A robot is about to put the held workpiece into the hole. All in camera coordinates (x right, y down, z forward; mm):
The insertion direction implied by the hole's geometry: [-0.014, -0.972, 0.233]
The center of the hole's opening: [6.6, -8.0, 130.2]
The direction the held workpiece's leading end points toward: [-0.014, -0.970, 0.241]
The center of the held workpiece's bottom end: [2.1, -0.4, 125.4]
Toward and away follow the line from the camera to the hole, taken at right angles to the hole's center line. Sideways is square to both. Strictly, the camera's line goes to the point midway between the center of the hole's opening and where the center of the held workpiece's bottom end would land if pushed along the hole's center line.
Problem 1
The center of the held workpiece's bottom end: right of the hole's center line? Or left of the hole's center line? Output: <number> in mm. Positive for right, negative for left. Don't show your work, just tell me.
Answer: -4.5
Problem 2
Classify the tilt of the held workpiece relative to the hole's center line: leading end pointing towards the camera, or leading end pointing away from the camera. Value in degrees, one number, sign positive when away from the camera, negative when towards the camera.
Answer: 0
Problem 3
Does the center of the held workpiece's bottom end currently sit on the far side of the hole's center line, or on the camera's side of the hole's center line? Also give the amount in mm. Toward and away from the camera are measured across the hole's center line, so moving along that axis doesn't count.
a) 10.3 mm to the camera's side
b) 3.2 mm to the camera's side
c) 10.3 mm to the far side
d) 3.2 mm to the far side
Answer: b
